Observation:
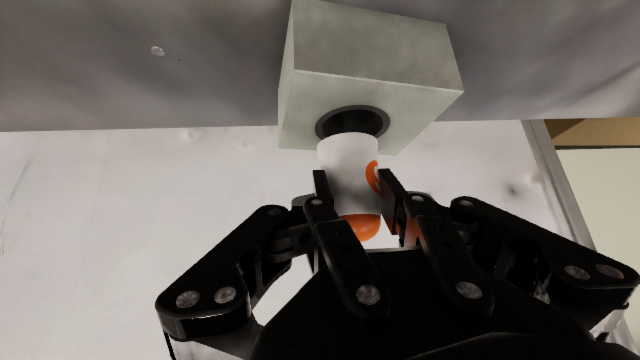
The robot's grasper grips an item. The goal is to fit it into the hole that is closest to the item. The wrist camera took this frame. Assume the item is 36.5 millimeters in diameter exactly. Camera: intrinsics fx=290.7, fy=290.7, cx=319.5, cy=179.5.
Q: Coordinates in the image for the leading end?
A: x=347, y=146
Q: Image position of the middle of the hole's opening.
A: x=352, y=127
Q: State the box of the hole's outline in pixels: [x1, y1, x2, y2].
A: [321, 109, 383, 142]
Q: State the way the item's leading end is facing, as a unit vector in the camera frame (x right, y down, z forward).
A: [-0.05, -0.95, 0.31]
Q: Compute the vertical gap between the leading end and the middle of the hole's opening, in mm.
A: 11 mm
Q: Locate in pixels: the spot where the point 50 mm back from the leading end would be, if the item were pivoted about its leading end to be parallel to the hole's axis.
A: x=354, y=228
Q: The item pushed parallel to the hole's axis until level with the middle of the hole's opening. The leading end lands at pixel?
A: x=345, y=129
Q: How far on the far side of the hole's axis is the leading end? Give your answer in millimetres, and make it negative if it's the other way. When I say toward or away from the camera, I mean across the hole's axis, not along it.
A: 2
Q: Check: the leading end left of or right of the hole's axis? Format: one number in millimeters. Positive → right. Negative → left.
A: -4
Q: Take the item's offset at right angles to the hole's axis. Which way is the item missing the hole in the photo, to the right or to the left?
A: It's missing it to the left.
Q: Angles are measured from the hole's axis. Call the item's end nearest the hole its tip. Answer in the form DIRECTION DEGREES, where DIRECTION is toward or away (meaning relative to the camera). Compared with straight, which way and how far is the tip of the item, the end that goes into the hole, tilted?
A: toward 4
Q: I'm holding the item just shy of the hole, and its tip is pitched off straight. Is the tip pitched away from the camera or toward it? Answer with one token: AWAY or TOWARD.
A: TOWARD
